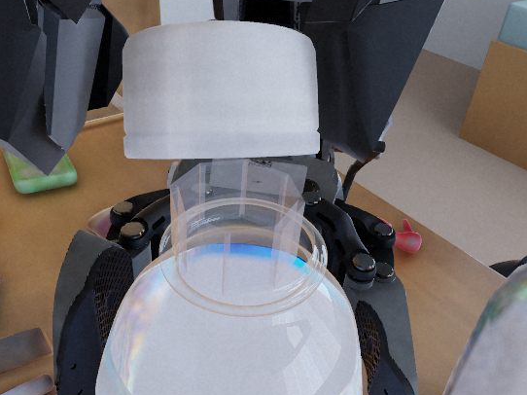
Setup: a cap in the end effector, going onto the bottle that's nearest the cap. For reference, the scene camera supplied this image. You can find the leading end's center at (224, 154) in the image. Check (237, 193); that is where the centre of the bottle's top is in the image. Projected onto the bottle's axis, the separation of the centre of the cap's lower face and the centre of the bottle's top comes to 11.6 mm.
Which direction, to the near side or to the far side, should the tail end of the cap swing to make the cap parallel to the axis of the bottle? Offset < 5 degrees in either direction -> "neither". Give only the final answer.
near side

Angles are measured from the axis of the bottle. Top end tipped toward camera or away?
away

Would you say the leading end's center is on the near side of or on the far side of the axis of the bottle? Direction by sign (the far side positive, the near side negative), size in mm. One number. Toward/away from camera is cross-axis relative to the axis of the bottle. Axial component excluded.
-6

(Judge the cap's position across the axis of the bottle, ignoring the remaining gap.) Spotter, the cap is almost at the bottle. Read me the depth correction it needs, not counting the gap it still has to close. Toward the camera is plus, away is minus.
-6 mm

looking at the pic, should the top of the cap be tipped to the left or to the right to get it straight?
right

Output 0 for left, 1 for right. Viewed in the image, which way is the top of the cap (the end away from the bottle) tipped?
0
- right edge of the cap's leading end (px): (318, 152)
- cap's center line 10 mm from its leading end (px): (222, 89)
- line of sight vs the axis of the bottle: 55 degrees
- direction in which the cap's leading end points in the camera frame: [0.02, 0.99, 0.10]
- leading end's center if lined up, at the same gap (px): (240, 136)
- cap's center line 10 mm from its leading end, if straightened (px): (226, 95)
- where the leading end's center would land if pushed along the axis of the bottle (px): (221, 213)
